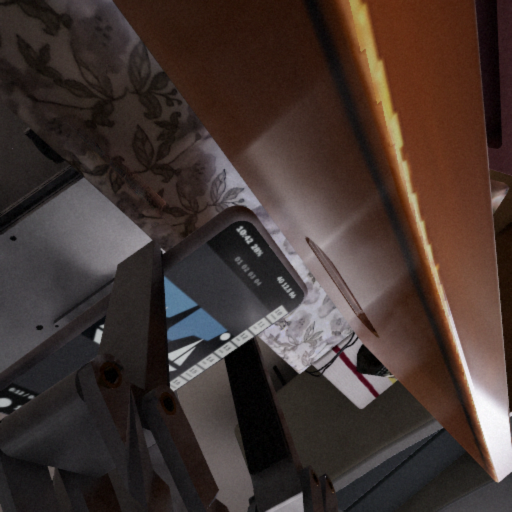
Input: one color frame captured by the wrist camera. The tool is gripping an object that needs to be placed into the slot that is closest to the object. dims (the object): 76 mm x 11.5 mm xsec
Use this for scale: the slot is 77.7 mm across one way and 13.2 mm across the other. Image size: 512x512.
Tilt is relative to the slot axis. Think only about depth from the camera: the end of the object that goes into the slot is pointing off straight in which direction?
Toward the camera
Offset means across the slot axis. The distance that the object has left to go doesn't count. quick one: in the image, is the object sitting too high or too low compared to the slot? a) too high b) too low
b
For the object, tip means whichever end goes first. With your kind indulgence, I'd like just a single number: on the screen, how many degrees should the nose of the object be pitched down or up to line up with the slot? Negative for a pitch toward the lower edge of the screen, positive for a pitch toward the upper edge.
+4°
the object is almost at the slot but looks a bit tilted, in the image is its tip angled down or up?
its tip is angled down.
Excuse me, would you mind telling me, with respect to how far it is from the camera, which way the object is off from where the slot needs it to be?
Too far from the camera
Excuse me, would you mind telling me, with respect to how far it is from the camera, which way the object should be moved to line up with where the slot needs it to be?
Nearer the camera
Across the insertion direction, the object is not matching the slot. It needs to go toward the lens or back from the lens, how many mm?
Toward the lens, 21 mm.
